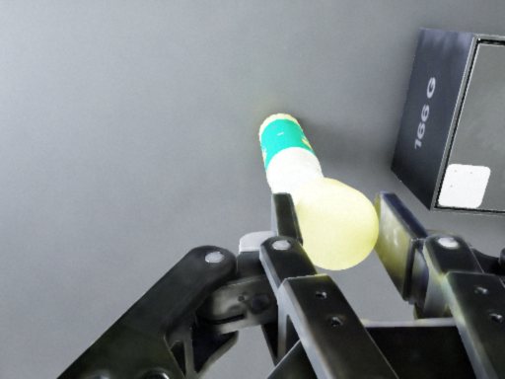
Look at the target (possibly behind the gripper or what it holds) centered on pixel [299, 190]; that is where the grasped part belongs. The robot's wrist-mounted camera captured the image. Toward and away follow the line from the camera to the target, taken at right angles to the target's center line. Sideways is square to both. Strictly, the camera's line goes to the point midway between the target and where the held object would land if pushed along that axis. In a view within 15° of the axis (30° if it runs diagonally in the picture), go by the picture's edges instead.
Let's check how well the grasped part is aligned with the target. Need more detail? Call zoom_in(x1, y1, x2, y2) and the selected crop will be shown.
zoom_in(240, 120, 410, 290)
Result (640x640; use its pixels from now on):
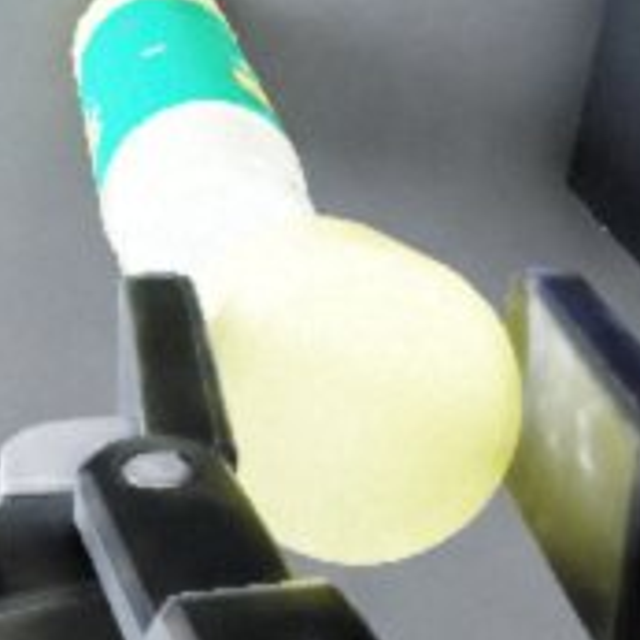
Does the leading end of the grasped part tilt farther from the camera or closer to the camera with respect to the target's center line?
Farther
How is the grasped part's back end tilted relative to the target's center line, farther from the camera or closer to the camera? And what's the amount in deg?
Closer, 14 degrees
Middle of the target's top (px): (225, 263)
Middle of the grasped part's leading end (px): (312, 356)
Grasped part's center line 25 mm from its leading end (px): (356, 401)
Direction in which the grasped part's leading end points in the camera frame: [-0.02, -0.11, 0.99]
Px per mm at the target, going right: 7.6
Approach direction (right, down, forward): [-0.03, -0.36, 0.93]
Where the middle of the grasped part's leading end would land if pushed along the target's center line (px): (260, 232)
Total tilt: 15 degrees
